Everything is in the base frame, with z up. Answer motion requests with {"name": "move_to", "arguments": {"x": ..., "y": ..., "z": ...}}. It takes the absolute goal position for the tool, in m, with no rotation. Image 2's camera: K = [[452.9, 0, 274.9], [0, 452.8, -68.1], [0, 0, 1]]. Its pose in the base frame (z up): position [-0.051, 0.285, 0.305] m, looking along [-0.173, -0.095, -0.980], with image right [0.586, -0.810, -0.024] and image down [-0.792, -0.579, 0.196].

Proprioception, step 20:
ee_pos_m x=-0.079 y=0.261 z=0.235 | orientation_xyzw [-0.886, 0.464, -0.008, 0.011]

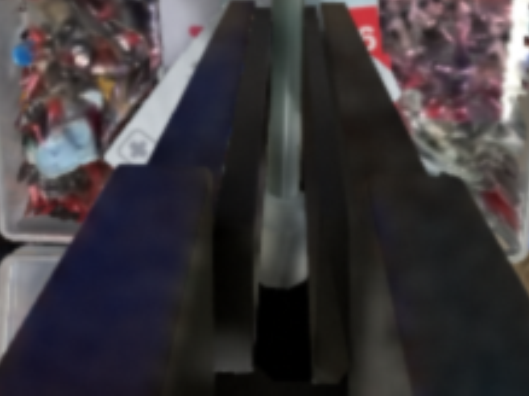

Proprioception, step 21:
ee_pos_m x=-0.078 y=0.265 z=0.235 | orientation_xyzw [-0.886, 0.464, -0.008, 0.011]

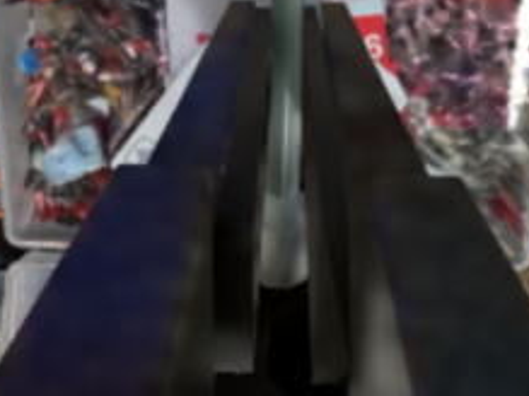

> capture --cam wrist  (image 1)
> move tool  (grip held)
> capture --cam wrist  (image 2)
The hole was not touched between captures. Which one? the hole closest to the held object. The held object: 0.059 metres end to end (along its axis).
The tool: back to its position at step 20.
{"name": "move_to", "arguments": {"x": -0.079, "y": 0.261, "z": 0.235}}
